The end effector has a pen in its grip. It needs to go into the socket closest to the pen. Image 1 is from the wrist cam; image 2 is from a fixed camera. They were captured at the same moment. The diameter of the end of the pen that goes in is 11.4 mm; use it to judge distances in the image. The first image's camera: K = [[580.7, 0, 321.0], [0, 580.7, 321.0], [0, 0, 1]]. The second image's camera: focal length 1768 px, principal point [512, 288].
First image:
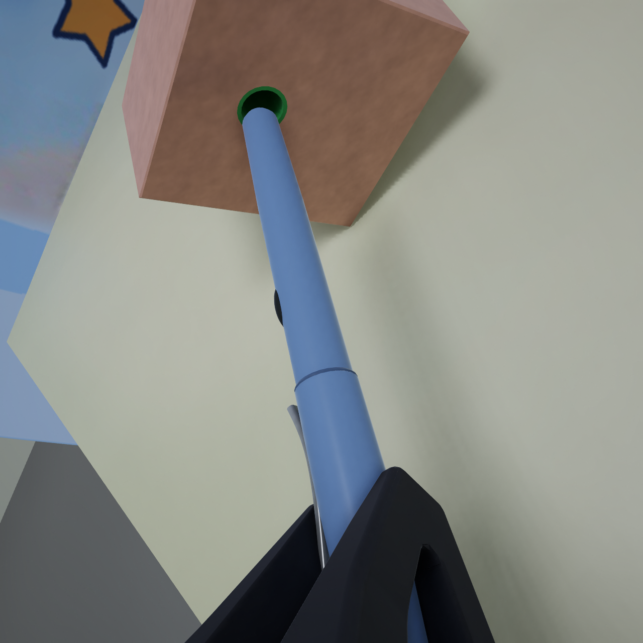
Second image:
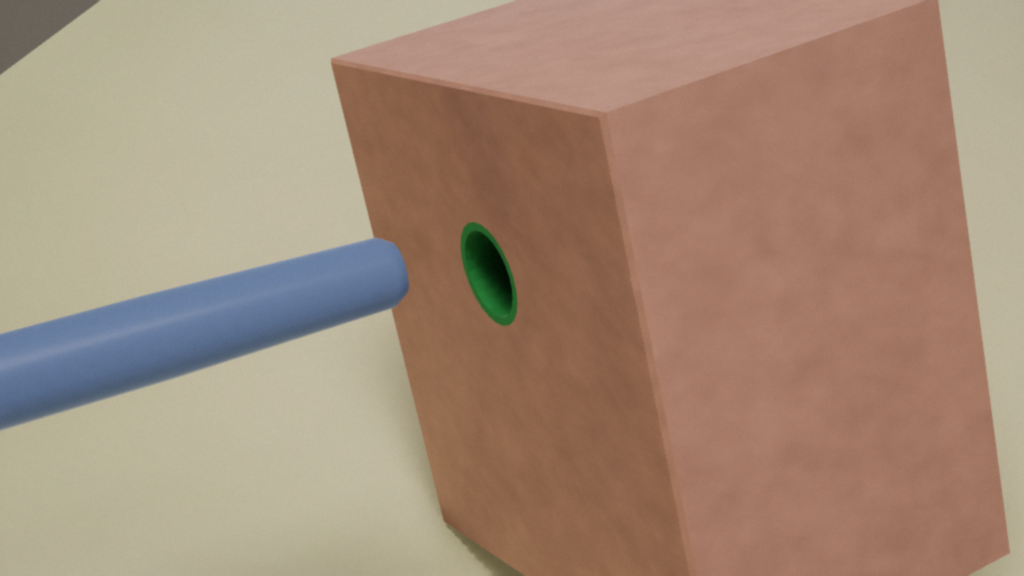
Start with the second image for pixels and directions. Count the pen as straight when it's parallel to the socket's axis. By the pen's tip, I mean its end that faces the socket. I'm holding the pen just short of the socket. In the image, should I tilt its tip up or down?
Up
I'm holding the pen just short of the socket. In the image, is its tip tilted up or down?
Down
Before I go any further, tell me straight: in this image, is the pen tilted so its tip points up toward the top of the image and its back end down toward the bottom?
No
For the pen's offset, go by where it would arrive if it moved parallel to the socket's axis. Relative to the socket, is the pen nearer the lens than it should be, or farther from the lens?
Nearer
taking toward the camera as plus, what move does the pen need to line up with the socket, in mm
-8.1 mm
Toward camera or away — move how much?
8.1 mm away from the camera.
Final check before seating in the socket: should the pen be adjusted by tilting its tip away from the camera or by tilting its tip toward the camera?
It should be adjusted by tilting its tip 3° away from the camera.
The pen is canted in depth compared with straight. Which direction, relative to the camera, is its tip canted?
Toward the camera
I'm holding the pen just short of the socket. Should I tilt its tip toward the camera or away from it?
Away from the camera.
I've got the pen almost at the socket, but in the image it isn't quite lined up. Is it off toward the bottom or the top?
top
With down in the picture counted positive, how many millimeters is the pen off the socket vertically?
-5.2 mm
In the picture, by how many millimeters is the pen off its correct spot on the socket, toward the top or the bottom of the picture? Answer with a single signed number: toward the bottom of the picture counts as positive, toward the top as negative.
-5.2 mm
